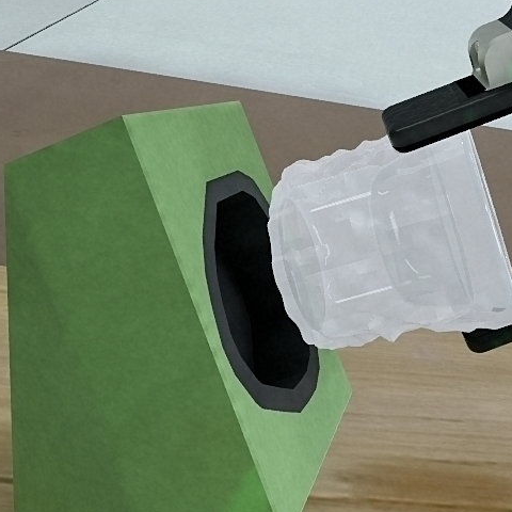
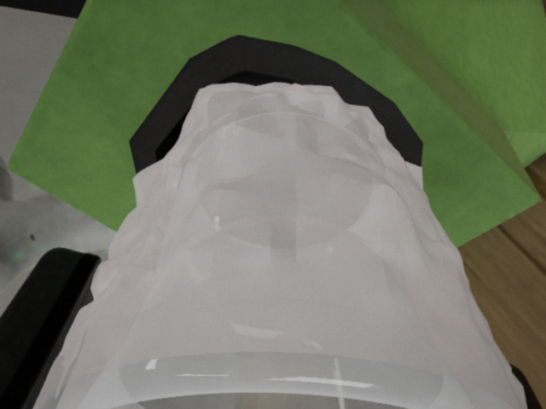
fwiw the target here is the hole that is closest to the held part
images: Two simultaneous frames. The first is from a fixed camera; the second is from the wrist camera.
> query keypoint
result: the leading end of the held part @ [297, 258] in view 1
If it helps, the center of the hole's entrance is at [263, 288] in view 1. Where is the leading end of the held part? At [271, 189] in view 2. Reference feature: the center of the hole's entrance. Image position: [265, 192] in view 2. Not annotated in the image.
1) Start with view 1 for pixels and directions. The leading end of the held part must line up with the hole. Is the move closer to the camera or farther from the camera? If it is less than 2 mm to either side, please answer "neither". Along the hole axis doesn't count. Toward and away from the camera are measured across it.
closer
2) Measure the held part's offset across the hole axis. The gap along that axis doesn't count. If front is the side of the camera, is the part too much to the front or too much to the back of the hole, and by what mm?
Too much to the back, 7.8 mm.
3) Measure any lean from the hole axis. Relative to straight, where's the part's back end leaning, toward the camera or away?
It's leaning away from the camera.
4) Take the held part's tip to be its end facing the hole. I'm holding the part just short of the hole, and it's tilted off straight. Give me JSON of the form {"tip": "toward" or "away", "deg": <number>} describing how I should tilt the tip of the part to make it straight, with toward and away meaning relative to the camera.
{"tip": "away", "deg": 2}
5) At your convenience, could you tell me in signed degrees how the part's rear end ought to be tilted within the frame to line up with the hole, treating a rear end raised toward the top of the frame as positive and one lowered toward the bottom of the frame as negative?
+5°
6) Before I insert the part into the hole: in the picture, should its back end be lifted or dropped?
Lifted
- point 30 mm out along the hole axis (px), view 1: [363, 252]
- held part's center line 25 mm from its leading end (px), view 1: [382, 235]
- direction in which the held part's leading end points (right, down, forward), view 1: [-0.95, 0.29, 0.16]
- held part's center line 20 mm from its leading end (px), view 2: [267, 260]
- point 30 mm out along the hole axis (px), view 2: [245, 287]
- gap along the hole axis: 9.6 mm
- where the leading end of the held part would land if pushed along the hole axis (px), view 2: [276, 164]
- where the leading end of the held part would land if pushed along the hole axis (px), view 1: [267, 269]
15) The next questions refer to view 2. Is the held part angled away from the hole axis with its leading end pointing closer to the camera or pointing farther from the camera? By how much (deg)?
1° closer
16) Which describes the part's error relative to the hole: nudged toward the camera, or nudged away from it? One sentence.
It's nudged toward the camera.
